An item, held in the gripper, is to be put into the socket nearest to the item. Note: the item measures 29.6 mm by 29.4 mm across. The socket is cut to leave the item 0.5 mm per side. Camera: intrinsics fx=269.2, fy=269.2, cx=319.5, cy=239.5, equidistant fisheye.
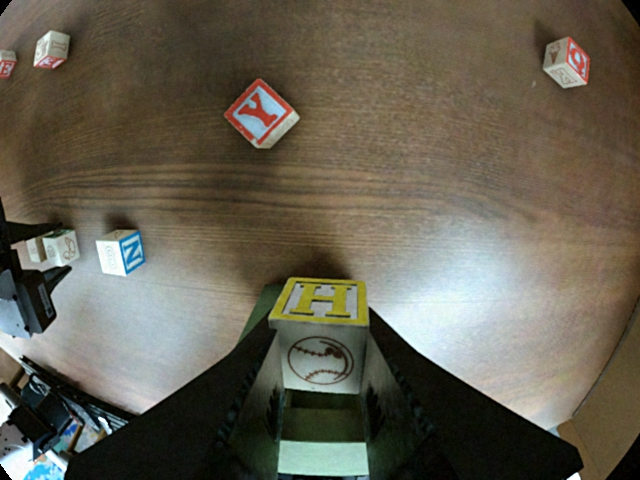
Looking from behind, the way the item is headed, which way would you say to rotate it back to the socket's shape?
Counterclockwise.
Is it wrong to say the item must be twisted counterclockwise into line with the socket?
No
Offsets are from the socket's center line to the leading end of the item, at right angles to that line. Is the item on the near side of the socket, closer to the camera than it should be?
Yes
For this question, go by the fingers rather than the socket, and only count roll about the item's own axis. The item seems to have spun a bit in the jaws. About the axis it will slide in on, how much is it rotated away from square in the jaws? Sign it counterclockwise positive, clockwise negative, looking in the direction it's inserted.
-8°
